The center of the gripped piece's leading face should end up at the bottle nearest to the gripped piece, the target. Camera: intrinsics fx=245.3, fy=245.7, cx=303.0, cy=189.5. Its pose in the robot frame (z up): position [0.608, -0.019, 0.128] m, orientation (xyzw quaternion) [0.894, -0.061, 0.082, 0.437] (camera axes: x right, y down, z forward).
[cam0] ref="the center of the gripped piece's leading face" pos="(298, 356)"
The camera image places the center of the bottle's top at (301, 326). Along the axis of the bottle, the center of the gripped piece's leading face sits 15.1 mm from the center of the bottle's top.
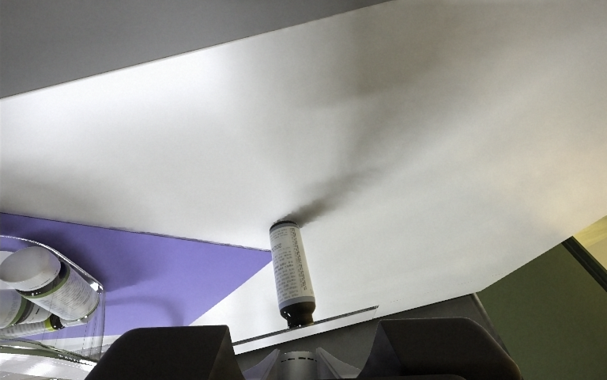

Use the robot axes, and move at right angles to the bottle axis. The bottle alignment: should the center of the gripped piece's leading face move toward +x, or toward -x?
+x
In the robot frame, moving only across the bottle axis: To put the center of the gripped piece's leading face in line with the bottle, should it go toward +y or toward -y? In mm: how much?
Unclear from this view: probably between 7.0 mm -y and 8.0 mm +y. I'd look again from closer, or from another side.
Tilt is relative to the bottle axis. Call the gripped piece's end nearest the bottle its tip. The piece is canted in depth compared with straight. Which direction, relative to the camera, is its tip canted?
Away from the camera
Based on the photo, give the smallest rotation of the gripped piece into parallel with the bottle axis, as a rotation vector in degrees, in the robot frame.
[10, 9, 0]
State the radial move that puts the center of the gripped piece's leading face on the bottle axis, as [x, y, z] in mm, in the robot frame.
[4.5, -2.0, 0.0]
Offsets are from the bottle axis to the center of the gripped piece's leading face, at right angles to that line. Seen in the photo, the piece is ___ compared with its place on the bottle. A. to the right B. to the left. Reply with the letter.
B
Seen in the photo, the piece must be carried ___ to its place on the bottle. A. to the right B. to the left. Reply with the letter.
A
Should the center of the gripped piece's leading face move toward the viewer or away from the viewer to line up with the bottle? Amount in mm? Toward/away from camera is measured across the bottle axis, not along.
Unclear from this view: probably between 7.0 mm toward and 8.0 mm away. I'd look again from closer, or from another side.
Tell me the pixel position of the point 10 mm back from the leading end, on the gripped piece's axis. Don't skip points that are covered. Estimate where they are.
(298, 378)
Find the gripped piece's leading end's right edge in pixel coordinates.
(316, 355)
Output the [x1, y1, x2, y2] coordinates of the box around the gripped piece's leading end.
[279, 350, 316, 361]
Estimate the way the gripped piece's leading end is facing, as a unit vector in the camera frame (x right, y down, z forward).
[-0.03, -0.67, 0.74]
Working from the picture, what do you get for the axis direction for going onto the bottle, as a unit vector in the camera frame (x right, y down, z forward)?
[-0.20, -0.77, 0.60]
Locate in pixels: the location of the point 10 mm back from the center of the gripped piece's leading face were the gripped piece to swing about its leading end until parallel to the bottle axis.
(301, 378)
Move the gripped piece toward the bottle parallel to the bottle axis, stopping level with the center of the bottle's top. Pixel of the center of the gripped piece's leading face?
(293, 327)
